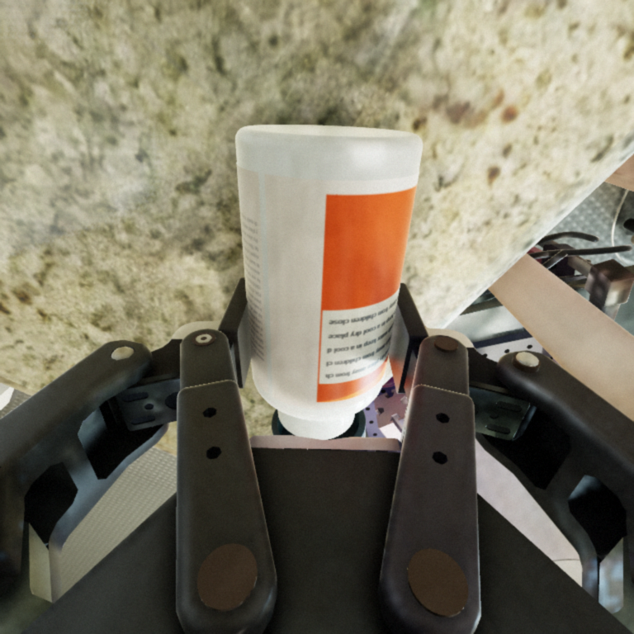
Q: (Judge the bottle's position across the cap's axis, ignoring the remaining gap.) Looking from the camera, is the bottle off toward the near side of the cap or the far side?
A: Near side

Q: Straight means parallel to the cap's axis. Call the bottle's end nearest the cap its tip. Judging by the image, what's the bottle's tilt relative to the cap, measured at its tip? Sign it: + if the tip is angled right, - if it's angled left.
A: -5°
